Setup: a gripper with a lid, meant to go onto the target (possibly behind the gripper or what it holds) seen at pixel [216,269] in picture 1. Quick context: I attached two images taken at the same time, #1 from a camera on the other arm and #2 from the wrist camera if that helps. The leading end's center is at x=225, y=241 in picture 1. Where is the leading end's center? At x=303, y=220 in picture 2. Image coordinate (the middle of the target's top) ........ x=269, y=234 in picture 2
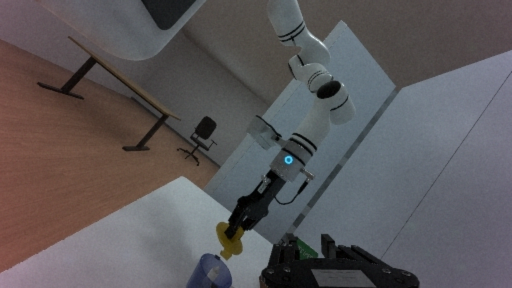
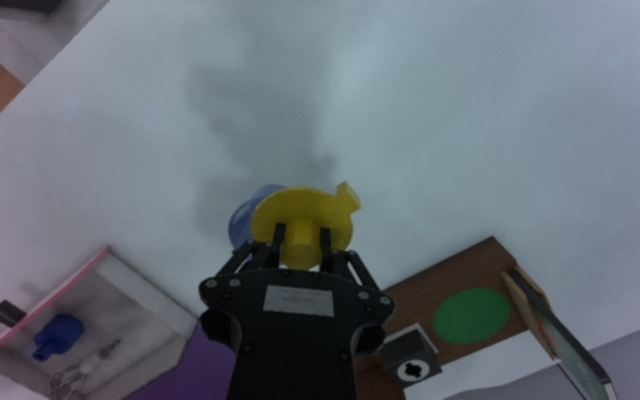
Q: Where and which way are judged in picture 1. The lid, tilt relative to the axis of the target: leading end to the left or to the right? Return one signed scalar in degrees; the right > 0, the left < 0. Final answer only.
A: -9.1
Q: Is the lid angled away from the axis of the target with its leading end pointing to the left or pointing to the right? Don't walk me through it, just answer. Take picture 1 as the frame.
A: left
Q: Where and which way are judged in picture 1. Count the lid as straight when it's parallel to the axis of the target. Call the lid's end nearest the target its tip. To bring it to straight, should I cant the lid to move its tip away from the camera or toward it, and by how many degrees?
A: Tip toward the camera, 5.1°
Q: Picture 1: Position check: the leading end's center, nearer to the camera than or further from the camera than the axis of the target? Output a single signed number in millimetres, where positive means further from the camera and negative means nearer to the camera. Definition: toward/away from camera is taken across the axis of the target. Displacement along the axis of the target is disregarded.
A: 37
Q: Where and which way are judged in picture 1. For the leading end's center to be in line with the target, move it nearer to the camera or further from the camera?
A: nearer
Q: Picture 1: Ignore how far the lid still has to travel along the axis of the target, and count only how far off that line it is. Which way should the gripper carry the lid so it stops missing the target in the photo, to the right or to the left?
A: It should carry it to the right.
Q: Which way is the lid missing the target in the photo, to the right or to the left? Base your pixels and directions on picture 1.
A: It's missing it to the left.
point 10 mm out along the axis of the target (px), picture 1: x=220, y=264
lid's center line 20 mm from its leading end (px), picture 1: x=233, y=234
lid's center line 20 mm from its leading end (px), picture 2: x=301, y=239
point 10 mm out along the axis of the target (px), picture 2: x=267, y=240
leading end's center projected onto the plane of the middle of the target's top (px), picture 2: x=304, y=202
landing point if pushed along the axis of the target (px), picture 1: x=216, y=253
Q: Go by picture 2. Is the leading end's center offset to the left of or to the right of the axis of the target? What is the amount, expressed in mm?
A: right, 24 mm
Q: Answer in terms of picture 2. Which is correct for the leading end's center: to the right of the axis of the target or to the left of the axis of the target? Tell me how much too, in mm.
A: right, 24 mm
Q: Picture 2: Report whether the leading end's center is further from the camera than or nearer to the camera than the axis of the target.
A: nearer
